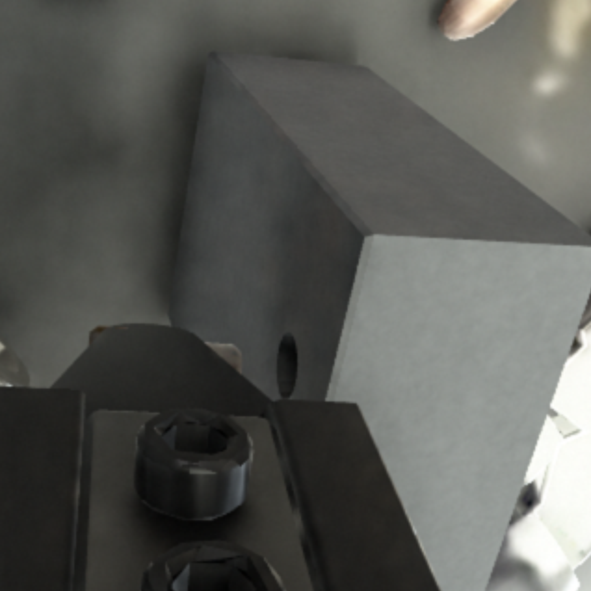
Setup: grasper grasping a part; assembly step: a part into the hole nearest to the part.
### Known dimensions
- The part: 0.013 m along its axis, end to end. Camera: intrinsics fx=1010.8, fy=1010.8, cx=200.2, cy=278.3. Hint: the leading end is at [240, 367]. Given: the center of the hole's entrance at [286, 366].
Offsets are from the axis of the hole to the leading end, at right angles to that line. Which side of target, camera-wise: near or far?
Far.
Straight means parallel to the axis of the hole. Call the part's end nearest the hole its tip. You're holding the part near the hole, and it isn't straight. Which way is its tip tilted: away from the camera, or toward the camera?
toward
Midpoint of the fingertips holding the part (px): [145, 338]
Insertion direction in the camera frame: [0.97, 0.04, 0.26]
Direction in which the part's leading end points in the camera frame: [1.00, 0.04, 0.05]
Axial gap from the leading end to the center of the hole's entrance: 2.8 mm
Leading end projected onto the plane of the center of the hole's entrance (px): [271, 368]
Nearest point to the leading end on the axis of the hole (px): [254, 365]
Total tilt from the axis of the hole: 11.7°
